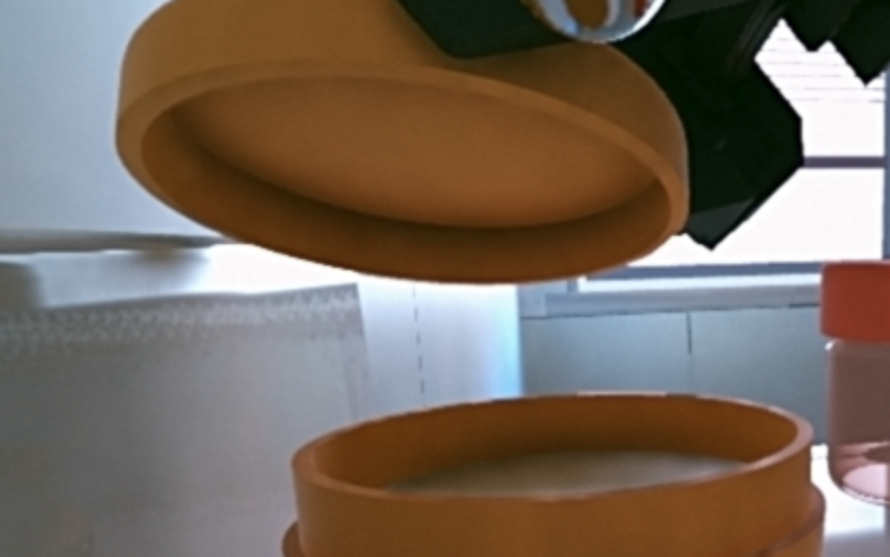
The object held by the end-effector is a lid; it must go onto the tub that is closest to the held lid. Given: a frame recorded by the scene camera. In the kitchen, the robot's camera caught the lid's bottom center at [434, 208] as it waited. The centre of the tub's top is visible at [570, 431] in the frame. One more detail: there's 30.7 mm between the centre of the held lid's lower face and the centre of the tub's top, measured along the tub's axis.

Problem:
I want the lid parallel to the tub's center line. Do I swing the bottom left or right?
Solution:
Right
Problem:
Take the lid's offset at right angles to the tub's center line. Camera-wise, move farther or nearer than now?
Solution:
Nearer
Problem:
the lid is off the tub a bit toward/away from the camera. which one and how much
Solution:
away, 17.7 mm
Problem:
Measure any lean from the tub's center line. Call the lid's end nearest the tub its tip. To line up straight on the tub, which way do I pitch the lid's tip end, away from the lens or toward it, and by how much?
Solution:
Away from the lens, 20°
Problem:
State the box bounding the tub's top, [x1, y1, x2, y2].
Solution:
[289, 392, 814, 502]
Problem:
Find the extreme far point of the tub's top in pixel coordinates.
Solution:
[554, 393]
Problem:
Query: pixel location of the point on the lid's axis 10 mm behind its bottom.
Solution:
[436, 143]
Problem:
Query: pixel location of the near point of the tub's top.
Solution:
[597, 498]
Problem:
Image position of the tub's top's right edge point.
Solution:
[801, 415]
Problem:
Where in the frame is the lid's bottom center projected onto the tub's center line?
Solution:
[558, 202]
